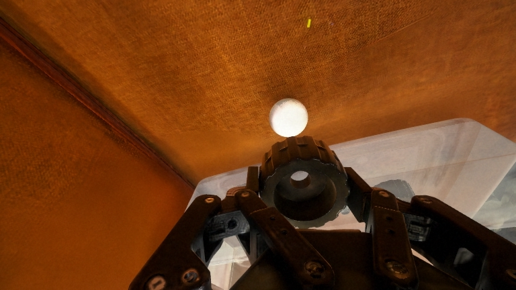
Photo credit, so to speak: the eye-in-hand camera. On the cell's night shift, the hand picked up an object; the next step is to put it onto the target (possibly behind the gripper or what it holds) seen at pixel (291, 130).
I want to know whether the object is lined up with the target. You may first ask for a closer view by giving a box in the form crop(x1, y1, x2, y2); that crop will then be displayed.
crop(220, 110, 360, 250)
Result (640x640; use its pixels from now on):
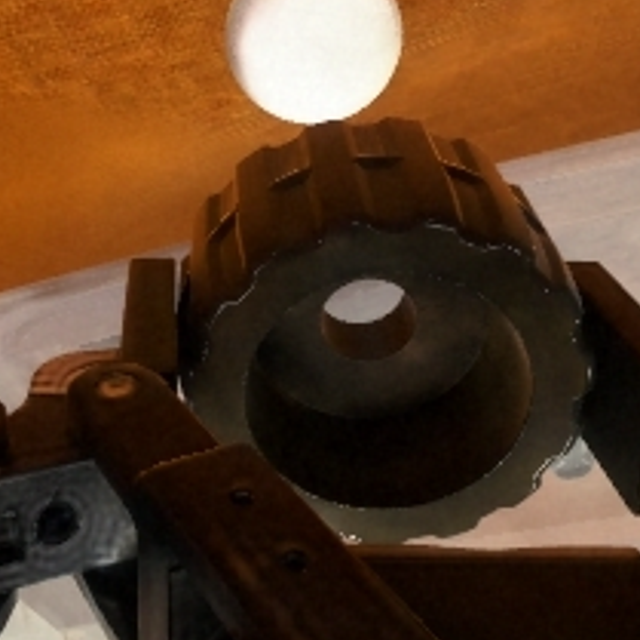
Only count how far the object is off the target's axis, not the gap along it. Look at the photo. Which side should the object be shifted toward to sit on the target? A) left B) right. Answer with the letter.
B
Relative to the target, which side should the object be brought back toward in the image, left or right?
Right
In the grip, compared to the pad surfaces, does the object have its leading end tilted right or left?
Right
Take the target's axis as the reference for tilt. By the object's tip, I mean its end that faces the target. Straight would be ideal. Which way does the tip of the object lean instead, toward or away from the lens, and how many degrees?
Away from the lens, 23°
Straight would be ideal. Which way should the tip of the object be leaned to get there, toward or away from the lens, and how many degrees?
Toward the lens, 23°
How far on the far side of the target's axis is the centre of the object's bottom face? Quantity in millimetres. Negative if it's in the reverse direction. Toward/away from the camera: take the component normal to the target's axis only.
+3.4
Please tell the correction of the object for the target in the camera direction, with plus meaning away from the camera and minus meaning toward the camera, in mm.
-3.4 mm
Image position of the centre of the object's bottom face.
(359, 282)
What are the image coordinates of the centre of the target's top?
(327, 94)
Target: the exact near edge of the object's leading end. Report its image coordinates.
(318, 119)
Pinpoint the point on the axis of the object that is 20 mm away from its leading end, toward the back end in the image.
(375, 350)
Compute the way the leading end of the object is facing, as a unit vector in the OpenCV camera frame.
[0.05, -0.40, 0.91]
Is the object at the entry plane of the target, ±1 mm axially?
No
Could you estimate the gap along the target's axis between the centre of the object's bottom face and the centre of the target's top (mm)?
42.6
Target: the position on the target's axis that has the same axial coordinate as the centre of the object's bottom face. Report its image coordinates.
(371, 267)
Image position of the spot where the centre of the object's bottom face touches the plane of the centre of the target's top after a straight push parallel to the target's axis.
(317, 109)
